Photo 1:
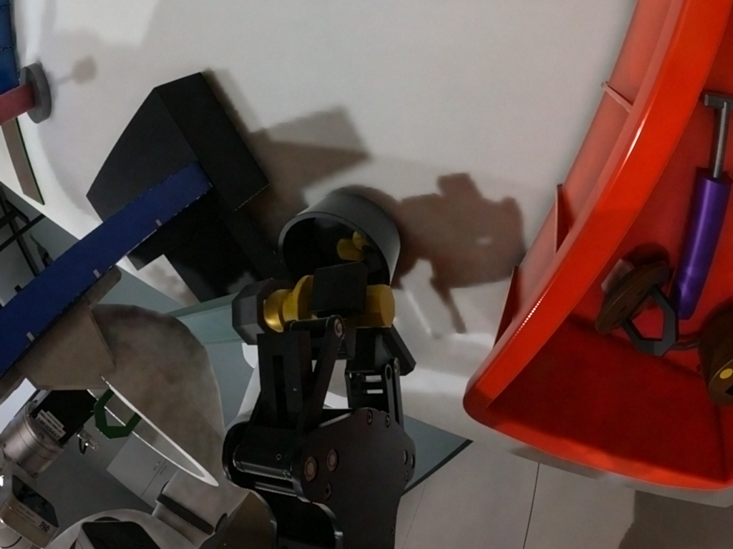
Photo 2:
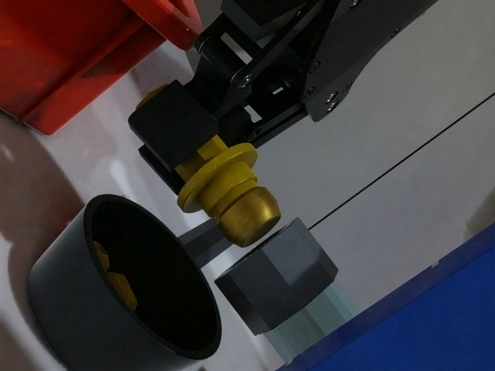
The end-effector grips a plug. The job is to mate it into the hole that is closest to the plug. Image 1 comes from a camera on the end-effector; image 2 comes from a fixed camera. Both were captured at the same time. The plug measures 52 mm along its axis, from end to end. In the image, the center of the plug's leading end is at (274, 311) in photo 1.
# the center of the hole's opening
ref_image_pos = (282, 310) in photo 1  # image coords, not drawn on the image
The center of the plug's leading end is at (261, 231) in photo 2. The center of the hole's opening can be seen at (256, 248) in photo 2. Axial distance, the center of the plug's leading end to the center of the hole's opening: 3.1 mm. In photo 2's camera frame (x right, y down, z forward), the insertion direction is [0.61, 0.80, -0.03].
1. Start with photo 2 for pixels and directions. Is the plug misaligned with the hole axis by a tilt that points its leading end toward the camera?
yes

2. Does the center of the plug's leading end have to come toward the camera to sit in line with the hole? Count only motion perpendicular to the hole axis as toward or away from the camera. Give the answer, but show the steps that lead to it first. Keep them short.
Photo 2: leading end at (261, 231), hole at (256, 248)
Photo 1: leading end at (274, 311), hole at (282, 310)
Let g be the gap along the axis, d the offset away from photo 2's camera, and s the offset to the right in photo 2
s ≈ 4.3 mm
In photo 2 it looks 2.8 mm out along the axis: 1.0 g + 0.04 d = 2.8
In photo 1 it looks -0.4 mm across the axis (down is positive): 0.62 d + 0.78 s = -0.4
Solving: g = 3.0 mm, d = -6.1 mm
Answer: no

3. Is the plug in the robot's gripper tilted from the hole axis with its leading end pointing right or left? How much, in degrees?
2 deg right
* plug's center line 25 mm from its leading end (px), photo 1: (323, 309)
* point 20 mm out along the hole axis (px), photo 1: (313, 305)
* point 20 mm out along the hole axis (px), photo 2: (214, 194)
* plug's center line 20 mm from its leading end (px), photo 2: (219, 179)
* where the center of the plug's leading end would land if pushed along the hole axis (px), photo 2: (268, 240)
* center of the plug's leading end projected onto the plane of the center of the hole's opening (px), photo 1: (269, 312)
